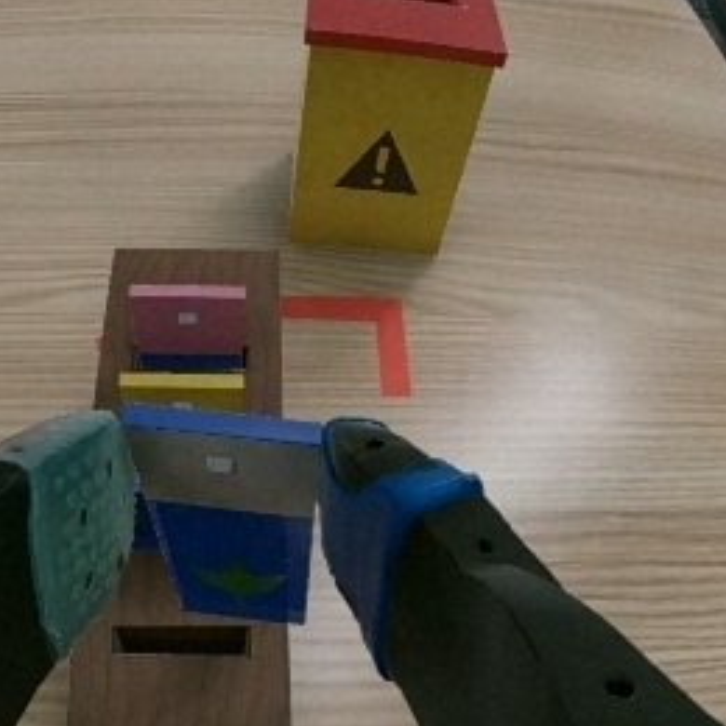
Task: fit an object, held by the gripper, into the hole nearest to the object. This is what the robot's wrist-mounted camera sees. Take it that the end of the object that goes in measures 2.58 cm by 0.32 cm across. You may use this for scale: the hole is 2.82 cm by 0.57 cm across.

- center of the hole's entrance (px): [179, 641]
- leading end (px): [244, 611]
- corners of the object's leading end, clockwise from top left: [184, 597], [306, 611], [305, 626], [182, 611]
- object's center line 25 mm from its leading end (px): [238, 568]
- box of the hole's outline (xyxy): [110, 625, 248, 657]
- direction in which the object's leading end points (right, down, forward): [-0.06, 0.52, 0.85]
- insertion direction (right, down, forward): [-0.12, 0.51, 0.85]
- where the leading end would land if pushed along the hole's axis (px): [244, 616]
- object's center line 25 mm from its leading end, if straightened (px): [246, 570]

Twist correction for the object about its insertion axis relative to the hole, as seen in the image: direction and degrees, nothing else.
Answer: counterclockwise 8.0°

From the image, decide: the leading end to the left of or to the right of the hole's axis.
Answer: right

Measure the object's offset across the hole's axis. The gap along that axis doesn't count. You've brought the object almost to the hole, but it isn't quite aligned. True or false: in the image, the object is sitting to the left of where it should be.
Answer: False

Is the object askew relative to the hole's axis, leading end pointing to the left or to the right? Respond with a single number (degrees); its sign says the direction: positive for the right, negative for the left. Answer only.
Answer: +3.3

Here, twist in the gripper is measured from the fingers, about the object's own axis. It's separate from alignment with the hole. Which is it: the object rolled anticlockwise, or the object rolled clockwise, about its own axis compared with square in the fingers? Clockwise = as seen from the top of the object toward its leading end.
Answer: clockwise

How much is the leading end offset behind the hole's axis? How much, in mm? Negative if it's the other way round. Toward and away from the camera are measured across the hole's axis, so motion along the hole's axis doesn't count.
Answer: +4.6

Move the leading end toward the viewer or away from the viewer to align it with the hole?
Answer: toward
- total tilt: 3.4 deg
